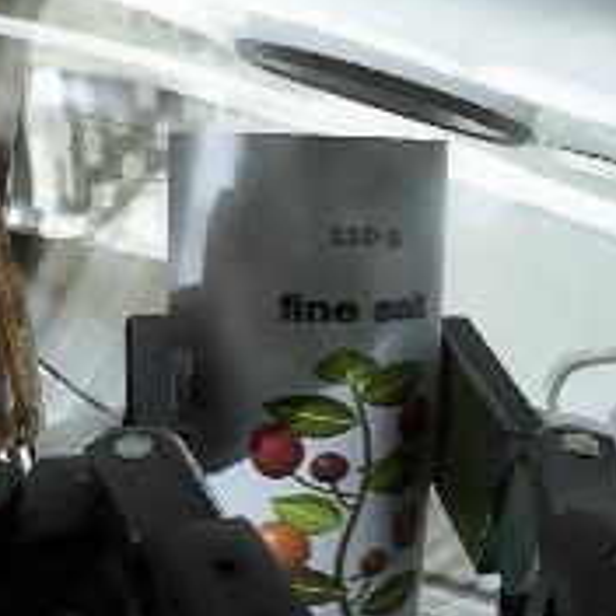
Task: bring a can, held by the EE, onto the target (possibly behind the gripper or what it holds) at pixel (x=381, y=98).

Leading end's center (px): (308, 134)
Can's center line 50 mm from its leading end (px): (298, 469)
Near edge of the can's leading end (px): (305, 134)
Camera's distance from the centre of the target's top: 15.0 cm
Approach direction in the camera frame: [0.26, -0.92, -0.30]
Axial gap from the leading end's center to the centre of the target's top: 7 mm
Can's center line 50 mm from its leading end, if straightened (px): (209, 455)
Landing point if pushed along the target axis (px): (321, 88)
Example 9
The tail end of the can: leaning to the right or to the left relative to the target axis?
Right
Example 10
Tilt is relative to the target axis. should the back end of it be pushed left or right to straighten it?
left
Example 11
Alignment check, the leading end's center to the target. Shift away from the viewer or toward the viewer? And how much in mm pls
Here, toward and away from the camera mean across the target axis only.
Unclear from this view: probably between 32 mm toward and 7 mm toward. A closer look or another angle would help.
